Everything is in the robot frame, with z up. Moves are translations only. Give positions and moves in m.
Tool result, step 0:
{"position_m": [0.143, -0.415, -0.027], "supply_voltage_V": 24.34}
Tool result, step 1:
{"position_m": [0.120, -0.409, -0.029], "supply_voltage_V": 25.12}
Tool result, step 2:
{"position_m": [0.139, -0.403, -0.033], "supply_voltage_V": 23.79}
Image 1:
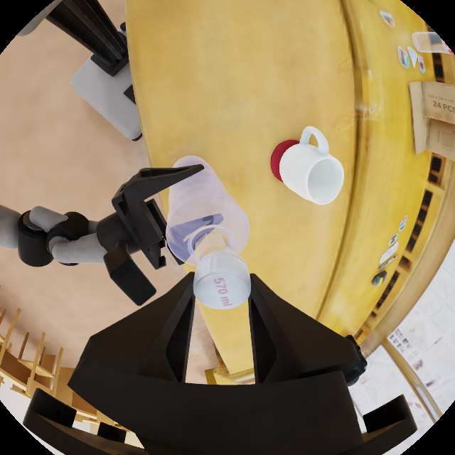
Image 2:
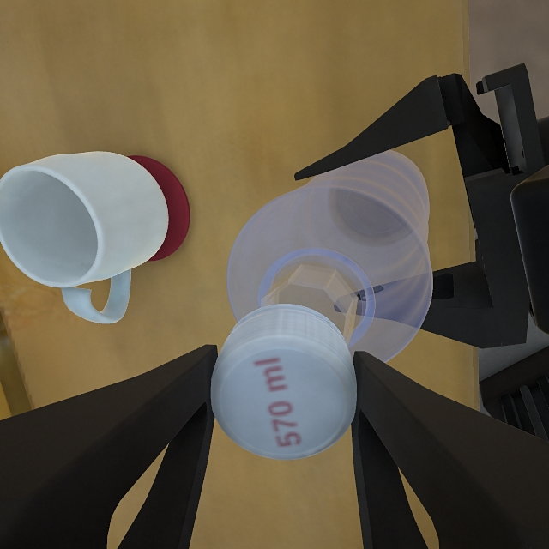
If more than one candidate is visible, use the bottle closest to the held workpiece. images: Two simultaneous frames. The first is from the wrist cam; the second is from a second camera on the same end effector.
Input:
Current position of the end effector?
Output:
[0.139, -0.403, -0.033]
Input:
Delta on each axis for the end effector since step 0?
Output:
[-0.004, 0.012, -0.006]
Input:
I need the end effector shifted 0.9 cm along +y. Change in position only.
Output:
[0.000, 0.009, 0.000]
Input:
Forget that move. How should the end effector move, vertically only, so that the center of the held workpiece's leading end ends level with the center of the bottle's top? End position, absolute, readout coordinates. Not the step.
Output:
[0.139, -0.403, -0.049]
